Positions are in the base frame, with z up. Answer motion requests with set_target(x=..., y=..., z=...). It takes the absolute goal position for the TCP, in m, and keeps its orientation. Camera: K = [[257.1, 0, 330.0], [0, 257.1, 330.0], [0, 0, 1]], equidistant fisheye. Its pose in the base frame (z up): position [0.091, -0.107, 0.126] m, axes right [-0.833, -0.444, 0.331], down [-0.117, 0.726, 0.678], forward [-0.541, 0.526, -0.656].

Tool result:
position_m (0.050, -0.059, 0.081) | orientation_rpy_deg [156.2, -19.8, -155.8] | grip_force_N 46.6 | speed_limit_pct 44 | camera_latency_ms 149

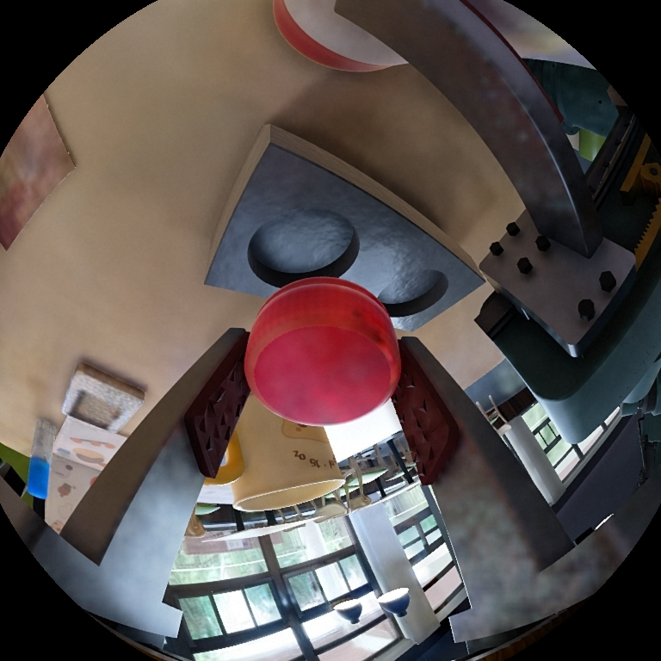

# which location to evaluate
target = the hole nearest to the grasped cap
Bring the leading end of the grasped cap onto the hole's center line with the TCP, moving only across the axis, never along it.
set_target(x=0.049, y=-0.057, z=0.080)
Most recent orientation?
[156.2, -19.8, -155.8]
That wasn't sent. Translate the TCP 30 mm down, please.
set_target(x=0.050, y=-0.059, z=0.051)
